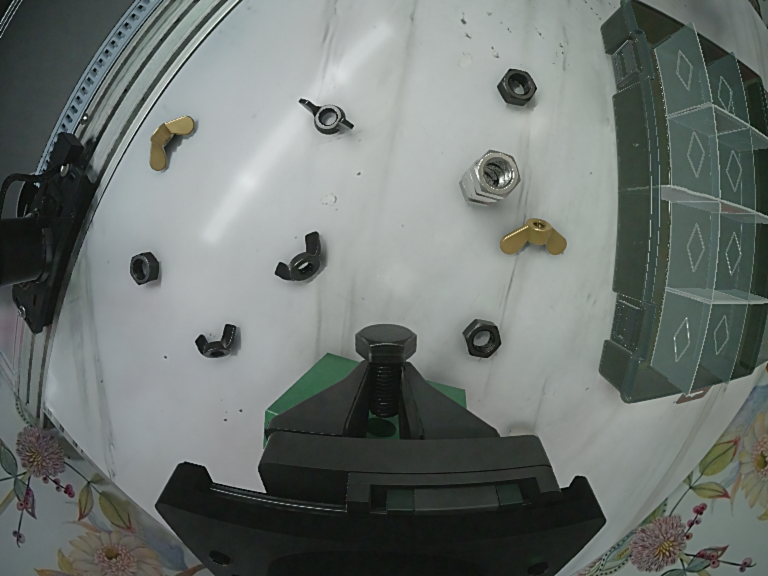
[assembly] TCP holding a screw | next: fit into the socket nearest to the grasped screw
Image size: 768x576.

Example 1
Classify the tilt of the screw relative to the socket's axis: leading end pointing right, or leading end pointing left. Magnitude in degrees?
11° right

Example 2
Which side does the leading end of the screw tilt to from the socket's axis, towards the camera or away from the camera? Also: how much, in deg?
4° away

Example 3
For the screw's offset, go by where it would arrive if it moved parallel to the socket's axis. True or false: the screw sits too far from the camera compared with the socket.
False

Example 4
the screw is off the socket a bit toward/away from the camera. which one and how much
toward, 2.3 mm

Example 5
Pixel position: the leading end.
(385, 410)

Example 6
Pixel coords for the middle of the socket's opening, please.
(380, 427)

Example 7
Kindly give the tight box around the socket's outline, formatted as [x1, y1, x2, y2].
[363, 417, 396, 437]

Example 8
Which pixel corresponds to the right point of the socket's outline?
(396, 431)

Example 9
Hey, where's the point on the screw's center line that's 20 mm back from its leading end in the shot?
(386, 373)

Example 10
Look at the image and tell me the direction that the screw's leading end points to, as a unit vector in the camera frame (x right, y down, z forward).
[-0.01, 0.97, 0.23]

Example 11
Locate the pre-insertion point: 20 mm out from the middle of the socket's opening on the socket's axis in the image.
(388, 393)

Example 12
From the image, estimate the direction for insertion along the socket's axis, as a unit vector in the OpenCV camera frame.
[-0.21, 0.96, 0.18]

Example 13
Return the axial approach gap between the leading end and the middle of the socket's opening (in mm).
11.7

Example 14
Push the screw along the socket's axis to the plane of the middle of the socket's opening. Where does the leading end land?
(380, 429)

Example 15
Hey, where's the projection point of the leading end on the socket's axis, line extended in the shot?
(385, 407)

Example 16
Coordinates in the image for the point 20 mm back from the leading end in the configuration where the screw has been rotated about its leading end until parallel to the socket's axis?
(394, 373)
